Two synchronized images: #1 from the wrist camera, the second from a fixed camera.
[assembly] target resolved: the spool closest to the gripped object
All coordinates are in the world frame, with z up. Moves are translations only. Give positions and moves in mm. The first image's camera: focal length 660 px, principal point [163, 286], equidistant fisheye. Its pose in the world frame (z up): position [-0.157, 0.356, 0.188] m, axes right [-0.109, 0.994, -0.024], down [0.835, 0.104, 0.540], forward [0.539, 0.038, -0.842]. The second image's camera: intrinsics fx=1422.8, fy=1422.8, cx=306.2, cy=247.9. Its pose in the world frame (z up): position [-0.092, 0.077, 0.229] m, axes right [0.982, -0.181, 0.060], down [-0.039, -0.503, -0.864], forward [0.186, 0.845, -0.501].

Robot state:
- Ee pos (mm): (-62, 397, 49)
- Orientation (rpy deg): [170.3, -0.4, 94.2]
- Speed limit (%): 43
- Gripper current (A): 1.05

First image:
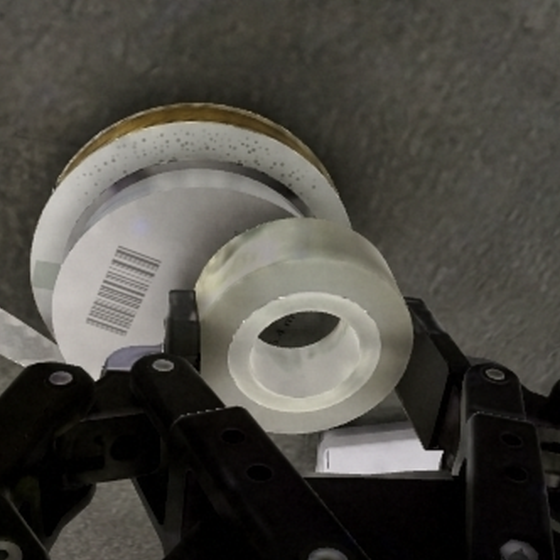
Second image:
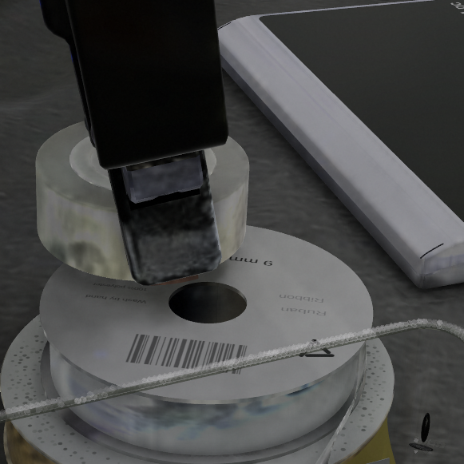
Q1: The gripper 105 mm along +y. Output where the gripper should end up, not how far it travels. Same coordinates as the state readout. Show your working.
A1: Now at (-62, 397, 49)
Move by (0, 105, 0)
x: -62 + 0 = -62
y: 397 + 105 = 502
z: 49 + 0 = 49
Final answer: (-62, 502, 49)
